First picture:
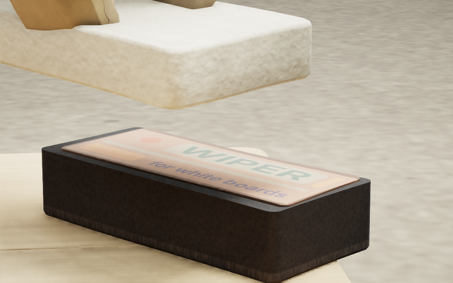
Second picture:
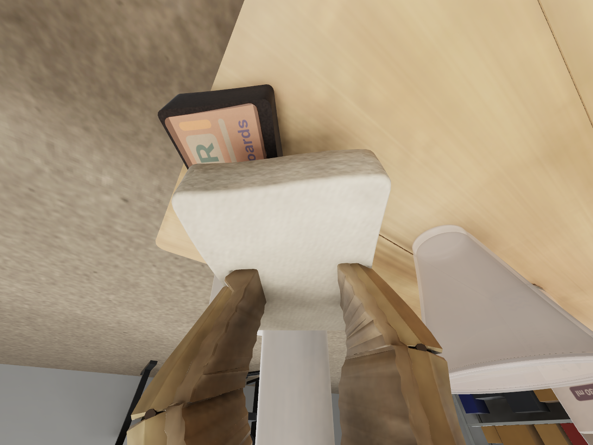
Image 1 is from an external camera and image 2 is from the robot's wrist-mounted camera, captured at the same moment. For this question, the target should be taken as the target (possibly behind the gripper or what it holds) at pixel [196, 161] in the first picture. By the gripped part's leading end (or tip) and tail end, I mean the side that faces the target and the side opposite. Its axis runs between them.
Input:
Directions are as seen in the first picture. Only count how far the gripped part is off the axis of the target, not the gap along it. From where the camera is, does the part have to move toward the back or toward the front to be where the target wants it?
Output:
back

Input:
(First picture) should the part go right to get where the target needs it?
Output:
yes

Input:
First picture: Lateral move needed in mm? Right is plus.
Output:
24.7 mm

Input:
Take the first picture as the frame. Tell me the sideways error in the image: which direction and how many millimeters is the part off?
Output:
Left, 24.7 mm

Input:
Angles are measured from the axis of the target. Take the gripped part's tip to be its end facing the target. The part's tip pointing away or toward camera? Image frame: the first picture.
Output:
away
